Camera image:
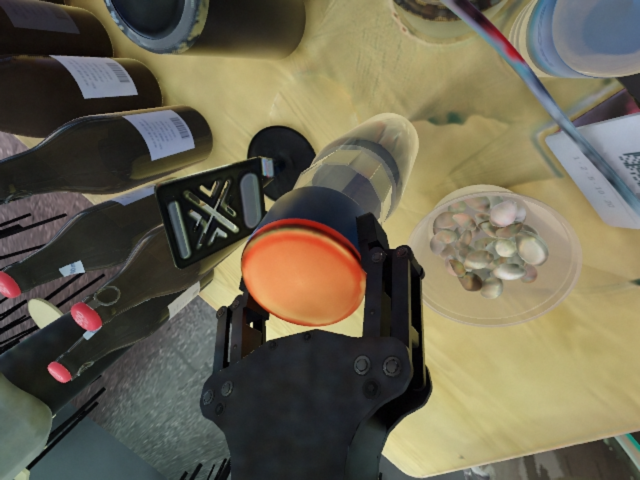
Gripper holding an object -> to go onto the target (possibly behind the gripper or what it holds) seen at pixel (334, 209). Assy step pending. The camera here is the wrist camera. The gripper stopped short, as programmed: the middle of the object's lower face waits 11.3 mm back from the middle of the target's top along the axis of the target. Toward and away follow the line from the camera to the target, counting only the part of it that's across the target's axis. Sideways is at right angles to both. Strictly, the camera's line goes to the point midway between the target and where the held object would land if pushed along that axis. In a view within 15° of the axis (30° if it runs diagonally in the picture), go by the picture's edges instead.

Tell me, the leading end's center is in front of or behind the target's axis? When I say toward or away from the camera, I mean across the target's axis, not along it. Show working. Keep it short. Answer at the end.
Leading end at [318, 237], target at [334, 209]
Gap along the axis ≈ 11.3 mm
Pushed straight on, it lands at [325, 228]
Its miss has a component of 21.0 px away from the viewer
Scale that way ≈ 1.47 px/mm
Offset = 21.0 / 1.47 = 14.3 mm
Final answer: behind

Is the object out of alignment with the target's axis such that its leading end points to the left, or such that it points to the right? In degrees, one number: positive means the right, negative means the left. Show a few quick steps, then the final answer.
Leading end at [318, 237]
30 mm back along its center line: [306, 267]
If it were straight, that would be at [297, 264]
The difference has a component of 8.7 px to the right
At about 2.03 px/mm, that's 8.7 / 2.03 = 4.3 mm
Its rear end leans asin(4.3 / 30) = 8° that way, so its leading end points to the left
Final answer: -8
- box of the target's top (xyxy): [291, 161, 383, 252]
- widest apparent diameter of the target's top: 97 px
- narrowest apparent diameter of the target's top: 86 px
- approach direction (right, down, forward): [0.34, -0.45, 0.83]
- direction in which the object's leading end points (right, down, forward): [0.20, -0.51, 0.84]
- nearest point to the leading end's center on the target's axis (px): [328, 217]
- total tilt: 8°
